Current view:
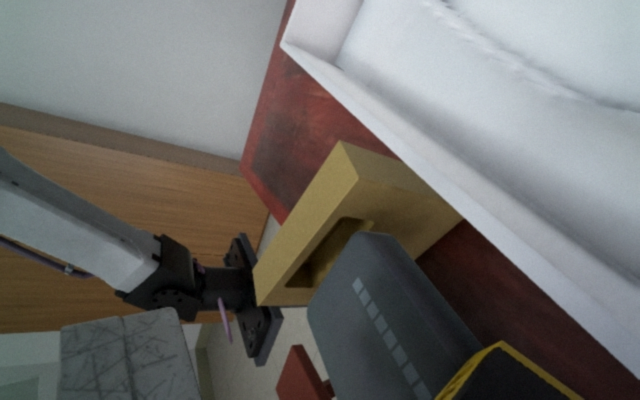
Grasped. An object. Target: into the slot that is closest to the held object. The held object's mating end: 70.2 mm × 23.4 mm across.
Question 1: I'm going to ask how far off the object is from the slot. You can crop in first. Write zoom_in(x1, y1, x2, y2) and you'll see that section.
zoom_in(210, 110, 500, 400)
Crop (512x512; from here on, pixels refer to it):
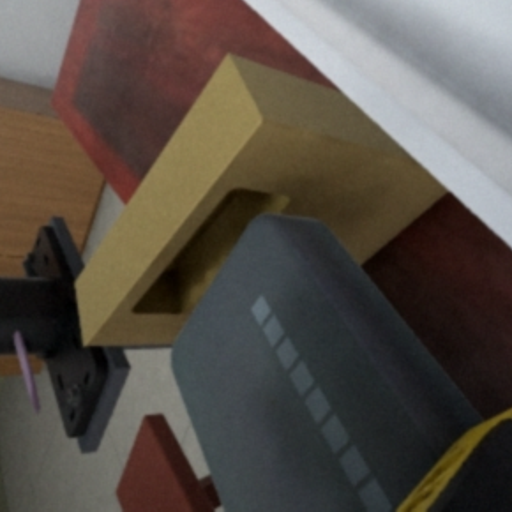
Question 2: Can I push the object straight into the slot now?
No. Tilt the object's back end 8° to the left and 7° away from the viewer, pivoting on its leading end. Move the object 6.8 mm to the left and 2.8 mm toward the viewer. Then push it straight in.
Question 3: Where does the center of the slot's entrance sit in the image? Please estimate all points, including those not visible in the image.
(204, 259)
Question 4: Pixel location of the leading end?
(235, 284)
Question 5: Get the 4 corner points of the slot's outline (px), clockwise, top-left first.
(232, 186), (293, 197), (184, 314), (128, 313)
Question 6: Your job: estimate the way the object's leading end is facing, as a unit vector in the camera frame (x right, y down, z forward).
[-0.36, -0.59, 0.72]
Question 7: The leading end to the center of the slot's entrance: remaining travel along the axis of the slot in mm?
10.8 mm
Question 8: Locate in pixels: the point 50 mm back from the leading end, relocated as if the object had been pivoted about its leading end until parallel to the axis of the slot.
(295, 449)
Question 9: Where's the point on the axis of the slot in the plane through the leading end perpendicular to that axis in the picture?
(214, 287)
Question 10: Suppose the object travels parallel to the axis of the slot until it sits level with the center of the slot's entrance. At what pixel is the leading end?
(225, 256)
